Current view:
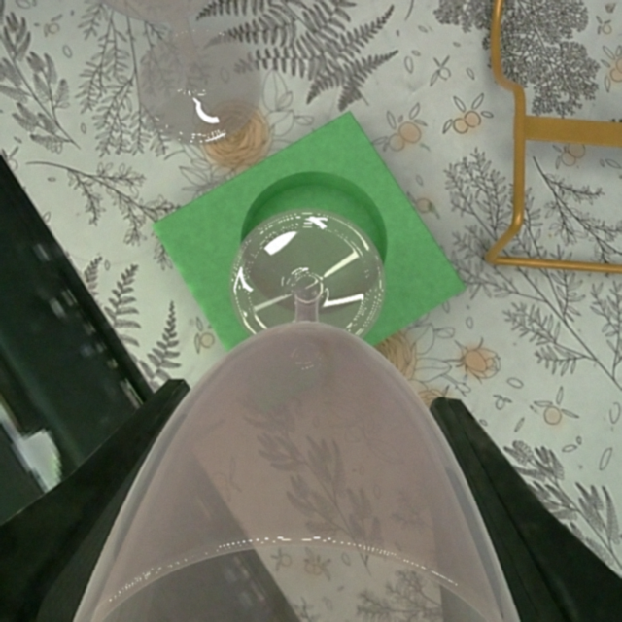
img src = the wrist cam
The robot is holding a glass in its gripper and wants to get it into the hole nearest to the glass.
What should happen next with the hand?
Tilt the glass's tail end 23.5° toward the top of the picture, pivoting on its leading end. Move the glass 3.5 mm right and 24.9 mm toward the top of the picture. Then push it straight in.

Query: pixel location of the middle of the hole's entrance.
(314, 241)

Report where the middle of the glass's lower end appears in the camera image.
(307, 286)

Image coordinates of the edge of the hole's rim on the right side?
(387, 242)

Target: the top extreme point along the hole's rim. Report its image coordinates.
(314, 171)

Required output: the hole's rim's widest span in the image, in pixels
147

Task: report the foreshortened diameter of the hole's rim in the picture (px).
142

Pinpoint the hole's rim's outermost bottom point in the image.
(314, 314)

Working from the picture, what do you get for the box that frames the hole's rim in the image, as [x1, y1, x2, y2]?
[240, 171, 387, 314]

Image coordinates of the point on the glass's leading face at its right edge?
(384, 287)

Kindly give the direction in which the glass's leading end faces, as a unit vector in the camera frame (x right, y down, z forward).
[0.00, -0.27, 0.96]

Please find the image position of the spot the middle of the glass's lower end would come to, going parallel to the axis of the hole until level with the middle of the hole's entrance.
(306, 292)
